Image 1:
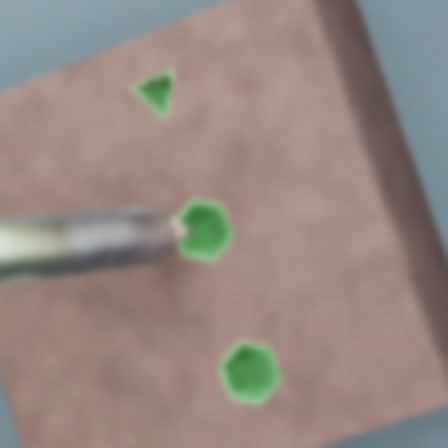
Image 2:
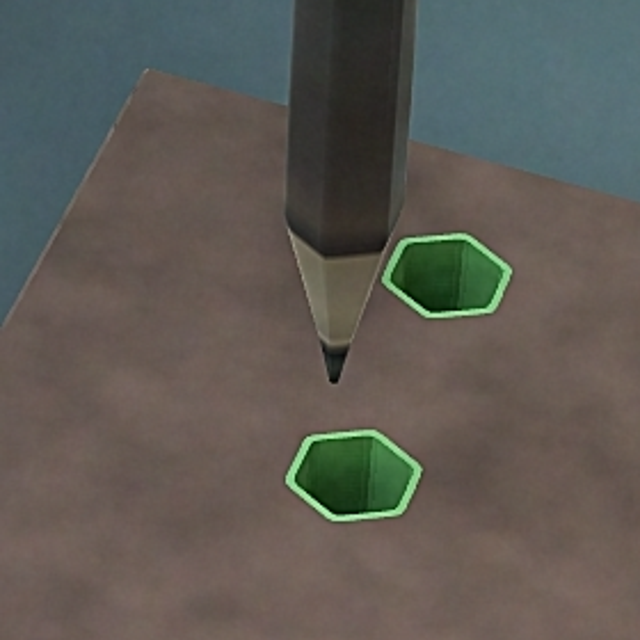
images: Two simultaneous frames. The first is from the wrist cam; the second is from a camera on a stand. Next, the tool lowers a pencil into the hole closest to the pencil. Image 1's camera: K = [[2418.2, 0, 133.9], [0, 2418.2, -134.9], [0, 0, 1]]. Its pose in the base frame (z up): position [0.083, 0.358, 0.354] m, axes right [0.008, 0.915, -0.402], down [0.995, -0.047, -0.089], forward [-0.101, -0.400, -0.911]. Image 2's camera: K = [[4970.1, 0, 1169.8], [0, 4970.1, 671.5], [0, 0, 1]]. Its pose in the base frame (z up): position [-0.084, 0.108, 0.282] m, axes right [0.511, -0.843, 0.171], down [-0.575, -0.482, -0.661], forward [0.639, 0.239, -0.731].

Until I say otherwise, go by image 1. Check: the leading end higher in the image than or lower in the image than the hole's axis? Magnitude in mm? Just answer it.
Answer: higher, 0.2 mm
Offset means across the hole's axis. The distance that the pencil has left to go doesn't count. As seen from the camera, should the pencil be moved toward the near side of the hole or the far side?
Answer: far
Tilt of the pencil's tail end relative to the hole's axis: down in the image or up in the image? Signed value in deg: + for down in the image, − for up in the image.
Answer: 0
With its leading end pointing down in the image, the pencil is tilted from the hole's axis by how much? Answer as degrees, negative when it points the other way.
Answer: 0
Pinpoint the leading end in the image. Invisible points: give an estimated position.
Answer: (192, 230)
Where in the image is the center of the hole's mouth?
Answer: (203, 230)
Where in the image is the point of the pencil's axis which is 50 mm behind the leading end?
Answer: (24, 248)
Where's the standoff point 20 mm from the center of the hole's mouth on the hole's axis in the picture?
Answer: (143, 237)
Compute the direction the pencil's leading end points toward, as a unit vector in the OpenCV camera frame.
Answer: [0.40, 0.10, 0.91]
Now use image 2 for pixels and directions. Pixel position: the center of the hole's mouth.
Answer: (354, 475)
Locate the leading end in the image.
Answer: (334, 380)
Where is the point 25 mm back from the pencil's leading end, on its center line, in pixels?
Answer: (351, 83)
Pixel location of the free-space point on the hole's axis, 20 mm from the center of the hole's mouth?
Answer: (370, 248)
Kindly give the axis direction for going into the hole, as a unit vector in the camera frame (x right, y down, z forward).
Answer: [-0.17, 0.66, 0.73]
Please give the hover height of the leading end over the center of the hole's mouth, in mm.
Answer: 7.8 mm
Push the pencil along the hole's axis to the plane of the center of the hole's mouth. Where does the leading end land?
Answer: (328, 466)
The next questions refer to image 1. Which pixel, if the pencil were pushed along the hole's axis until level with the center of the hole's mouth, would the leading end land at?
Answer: (214, 227)
